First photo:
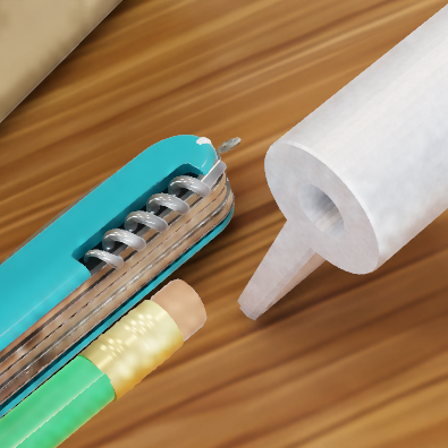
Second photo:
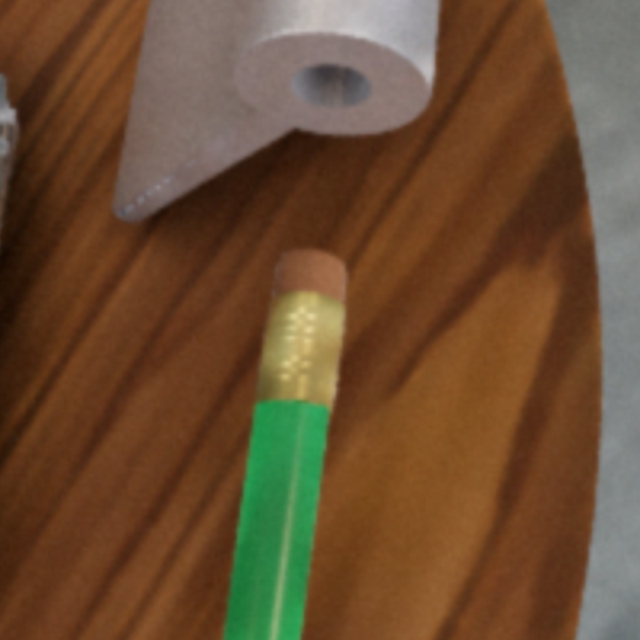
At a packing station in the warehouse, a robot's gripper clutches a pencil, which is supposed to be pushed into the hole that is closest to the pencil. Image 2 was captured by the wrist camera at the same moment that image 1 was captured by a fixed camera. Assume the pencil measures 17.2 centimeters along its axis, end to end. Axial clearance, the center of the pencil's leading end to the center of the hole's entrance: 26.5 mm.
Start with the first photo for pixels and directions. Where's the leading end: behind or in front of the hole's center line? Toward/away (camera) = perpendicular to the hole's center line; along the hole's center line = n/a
In front
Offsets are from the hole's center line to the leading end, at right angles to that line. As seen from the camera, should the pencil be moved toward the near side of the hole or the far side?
far
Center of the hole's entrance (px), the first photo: (320, 210)
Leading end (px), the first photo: (193, 297)
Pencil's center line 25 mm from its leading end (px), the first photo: (66, 403)
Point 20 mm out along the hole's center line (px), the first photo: (228, 286)
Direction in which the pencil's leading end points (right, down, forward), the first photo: [0.72, -0.62, 0.32]
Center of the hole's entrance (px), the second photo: (331, 86)
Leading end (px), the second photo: (313, 259)
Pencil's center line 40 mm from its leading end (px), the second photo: (270, 590)
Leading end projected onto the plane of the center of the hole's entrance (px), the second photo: (336, 72)
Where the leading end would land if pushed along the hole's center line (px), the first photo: (318, 194)
